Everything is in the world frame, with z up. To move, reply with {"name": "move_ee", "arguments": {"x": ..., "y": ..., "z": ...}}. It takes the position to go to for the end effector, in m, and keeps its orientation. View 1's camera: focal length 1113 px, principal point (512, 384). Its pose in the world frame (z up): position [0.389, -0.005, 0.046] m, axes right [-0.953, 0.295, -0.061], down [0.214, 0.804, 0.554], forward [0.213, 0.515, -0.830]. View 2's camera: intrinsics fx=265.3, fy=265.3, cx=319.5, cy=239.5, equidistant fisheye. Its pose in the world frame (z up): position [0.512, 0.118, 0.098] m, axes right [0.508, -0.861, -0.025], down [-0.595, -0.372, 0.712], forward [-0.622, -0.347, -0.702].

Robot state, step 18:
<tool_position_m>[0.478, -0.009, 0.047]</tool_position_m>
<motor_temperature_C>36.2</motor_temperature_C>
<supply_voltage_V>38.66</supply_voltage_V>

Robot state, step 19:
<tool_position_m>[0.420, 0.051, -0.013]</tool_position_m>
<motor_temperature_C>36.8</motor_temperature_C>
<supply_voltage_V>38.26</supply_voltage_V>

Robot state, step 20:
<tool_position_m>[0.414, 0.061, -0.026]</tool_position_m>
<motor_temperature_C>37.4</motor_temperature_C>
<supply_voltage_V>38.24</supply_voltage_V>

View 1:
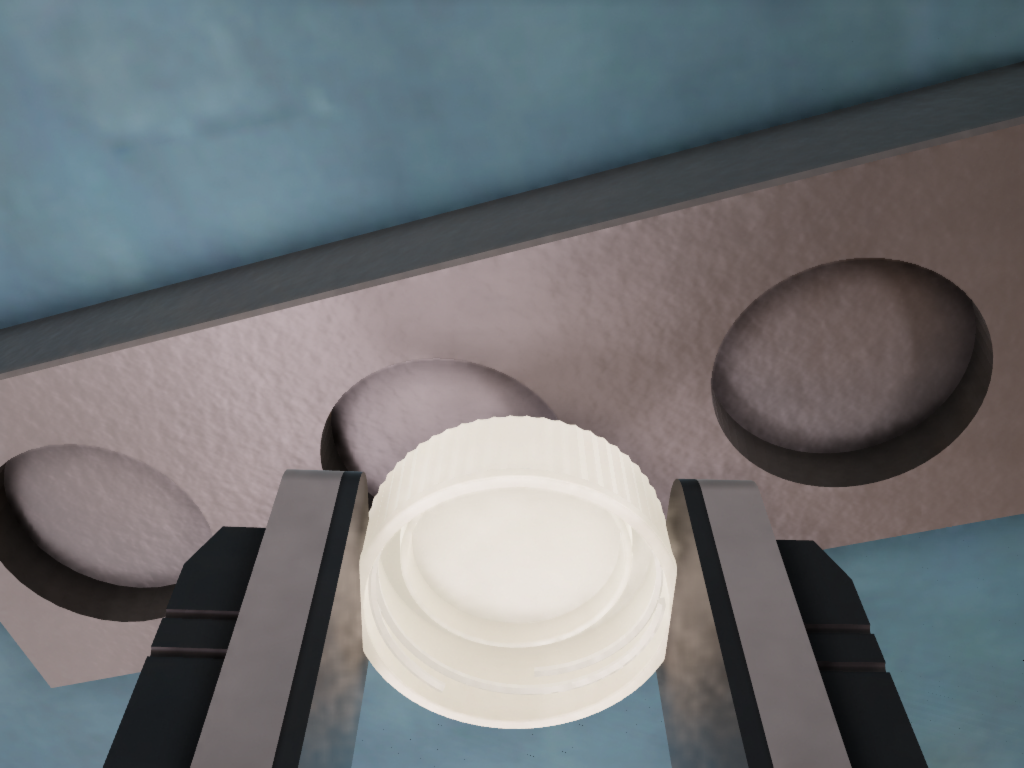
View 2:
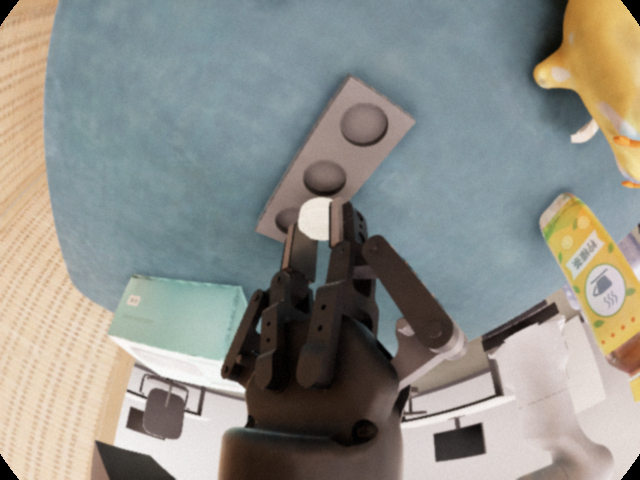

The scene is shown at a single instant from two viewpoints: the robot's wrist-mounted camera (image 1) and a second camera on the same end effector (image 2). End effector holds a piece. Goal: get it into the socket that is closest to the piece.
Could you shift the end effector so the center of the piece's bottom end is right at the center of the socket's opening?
{"name": "move_ee", "arguments": {"x": 0.426, "y": 0.066, "z": -0.048}}
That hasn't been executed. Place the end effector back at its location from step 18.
{"name": "move_ee", "arguments": {"x": 0.478, "y": -0.009, "z": 0.047}}
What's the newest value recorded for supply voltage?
38.24 V
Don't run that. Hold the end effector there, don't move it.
{"name": "move_ee", "arguments": {"x": 0.414, "y": 0.061, "z": -0.026}}
